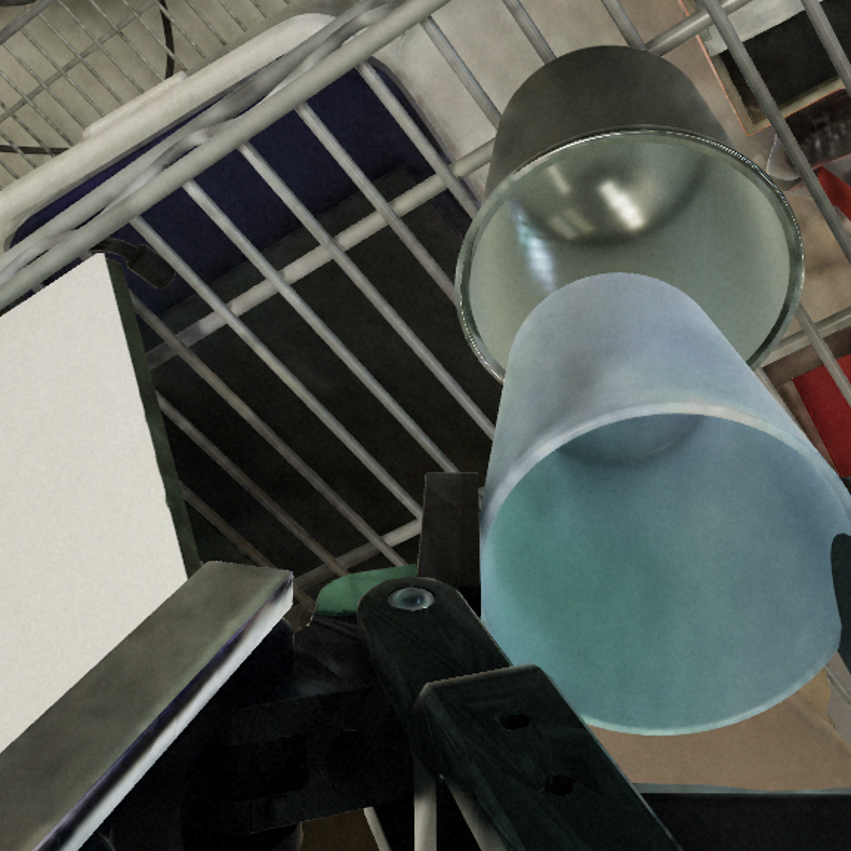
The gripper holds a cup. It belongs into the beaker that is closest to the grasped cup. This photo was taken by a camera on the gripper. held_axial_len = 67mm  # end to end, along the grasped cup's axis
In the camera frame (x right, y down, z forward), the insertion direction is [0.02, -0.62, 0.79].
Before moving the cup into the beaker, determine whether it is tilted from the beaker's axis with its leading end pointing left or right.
left
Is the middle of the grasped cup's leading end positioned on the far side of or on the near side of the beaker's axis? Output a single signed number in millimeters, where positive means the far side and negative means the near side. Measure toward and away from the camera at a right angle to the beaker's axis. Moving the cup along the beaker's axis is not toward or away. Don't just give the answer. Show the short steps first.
Leading end at (614, 371), beaker at (628, 290)
Gap along the axis ≈ 39.1 mm
Pushed straight in, it lands at (597, 261)
Its miss has a component of 34.4 px to the near side
Scale that way ≈ 3.96 px/mm
Offset = 34.4 / 3.96 = 8.7 mm
=> -8.7
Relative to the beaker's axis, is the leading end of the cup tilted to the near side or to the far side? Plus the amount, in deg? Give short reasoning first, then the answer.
Leading end at (614, 371)
50 mm back along its center line: (650, 509)
If it were straight, that would be at (644, 569)
The difference has a component of 52.5 px to the near side
At about 4.75 px/mm, that's 52.5 / 4.75 = 11.1 mm
Its tail end leans asin(11.1 / 50) = 13° that way, so its leading end points to the far side
=> 13 deg to the far side
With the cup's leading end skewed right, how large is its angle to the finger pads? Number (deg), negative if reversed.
0
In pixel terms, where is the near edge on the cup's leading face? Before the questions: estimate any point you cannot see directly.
(595, 271)
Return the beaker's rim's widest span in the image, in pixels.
338
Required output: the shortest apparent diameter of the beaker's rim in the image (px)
279
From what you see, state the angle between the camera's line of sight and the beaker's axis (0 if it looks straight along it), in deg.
34
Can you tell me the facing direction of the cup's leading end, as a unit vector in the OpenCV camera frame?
[0.03, -0.42, 0.91]
